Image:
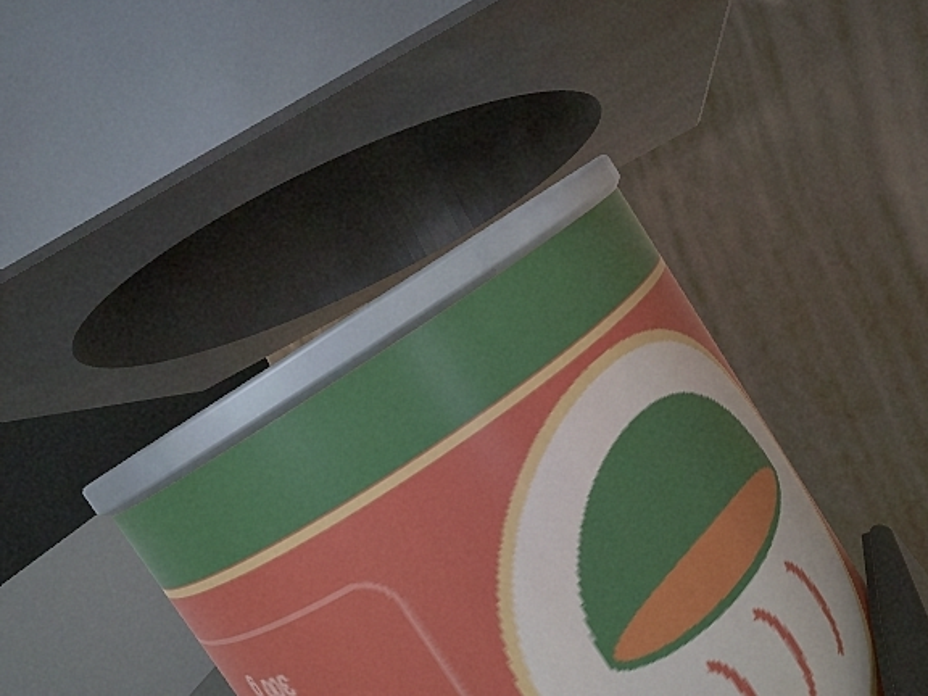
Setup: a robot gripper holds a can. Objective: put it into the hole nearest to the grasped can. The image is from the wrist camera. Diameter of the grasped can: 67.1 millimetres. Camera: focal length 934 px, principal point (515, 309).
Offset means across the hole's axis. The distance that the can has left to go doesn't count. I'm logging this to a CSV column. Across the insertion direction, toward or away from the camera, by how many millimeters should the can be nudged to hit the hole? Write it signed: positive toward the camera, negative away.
-6.9
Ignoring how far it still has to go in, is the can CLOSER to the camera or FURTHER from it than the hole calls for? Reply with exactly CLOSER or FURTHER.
CLOSER
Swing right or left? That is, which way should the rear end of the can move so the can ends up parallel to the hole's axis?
left
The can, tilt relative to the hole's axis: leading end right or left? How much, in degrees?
left, 7°
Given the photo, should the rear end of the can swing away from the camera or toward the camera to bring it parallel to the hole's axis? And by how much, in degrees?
toward, 8°
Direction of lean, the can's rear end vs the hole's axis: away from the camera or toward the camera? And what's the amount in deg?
away, 8°
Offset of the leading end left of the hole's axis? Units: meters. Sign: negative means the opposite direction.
+0.0037
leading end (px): (355, 313)
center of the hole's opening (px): (355, 241)
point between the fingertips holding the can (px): (658, 634)
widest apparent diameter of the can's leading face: 623 px
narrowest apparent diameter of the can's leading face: 7 px
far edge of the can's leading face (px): (356, 314)
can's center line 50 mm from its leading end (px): (588, 665)
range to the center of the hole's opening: 11.7 cm
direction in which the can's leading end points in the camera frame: [-0.54, -0.84, -0.08]
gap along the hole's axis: 0.0091 m
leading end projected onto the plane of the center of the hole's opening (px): (320, 243)
